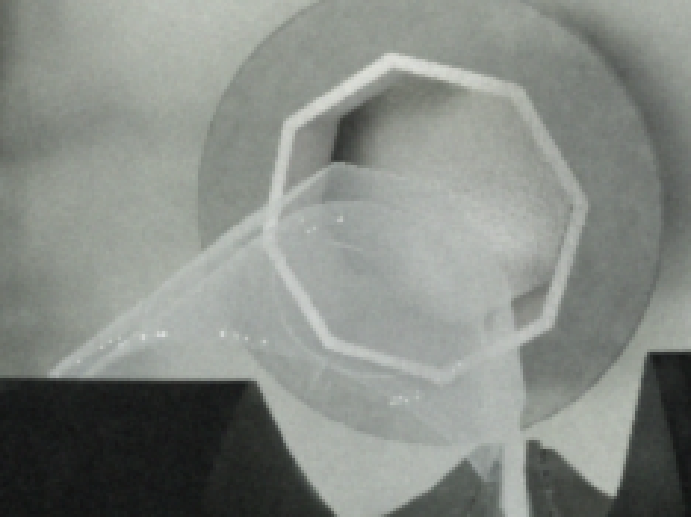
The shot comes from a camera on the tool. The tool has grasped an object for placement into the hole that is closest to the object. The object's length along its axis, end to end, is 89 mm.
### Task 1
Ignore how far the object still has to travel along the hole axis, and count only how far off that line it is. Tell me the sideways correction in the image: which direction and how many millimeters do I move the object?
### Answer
Right, 8.5 mm
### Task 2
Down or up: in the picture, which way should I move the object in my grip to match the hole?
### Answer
up
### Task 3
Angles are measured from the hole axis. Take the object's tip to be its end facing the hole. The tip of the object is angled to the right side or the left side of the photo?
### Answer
It is angled to the left side.
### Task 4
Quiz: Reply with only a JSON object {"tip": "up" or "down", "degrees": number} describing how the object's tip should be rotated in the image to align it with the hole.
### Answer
{"tip": "down", "degrees": 12}
